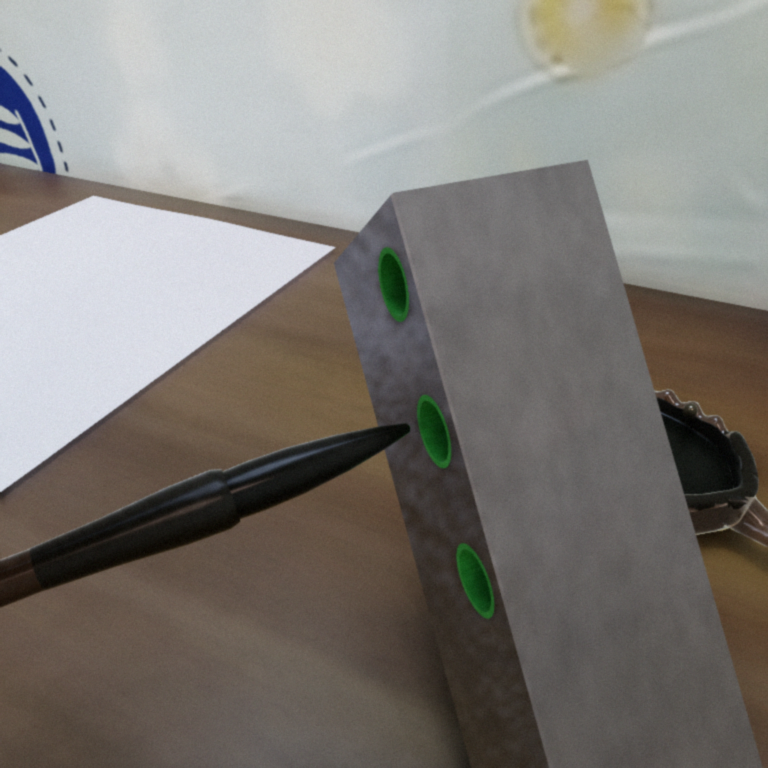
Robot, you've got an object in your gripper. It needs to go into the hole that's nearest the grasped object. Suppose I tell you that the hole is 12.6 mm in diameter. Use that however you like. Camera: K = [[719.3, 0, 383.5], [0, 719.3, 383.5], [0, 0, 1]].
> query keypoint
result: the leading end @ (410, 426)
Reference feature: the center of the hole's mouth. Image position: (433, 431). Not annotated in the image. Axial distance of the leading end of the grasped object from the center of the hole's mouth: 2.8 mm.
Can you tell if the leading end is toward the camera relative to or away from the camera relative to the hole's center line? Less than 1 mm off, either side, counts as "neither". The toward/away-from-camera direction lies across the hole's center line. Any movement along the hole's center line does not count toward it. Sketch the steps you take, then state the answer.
Leading end at (410, 426), hole at (433, 431)
Gap along the axis ≈ 2.8 mm
Pushed straight in, it lands at (422, 423)
Its miss has a component of 8.2 px away from the camera
Scale that way ≈ 1.77 px/mm
Offset = 8.2 / 1.77 = 4.6 mm
So: away

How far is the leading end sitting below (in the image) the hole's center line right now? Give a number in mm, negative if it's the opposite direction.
-2.2

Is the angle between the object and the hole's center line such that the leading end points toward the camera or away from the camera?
toward
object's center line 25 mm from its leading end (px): (295, 470)
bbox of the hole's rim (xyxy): [419, 400, 448, 462]
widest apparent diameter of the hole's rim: 63 px
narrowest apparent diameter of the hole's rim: 23 px
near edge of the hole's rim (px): (445, 428)
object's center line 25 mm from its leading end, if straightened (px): (292, 460)
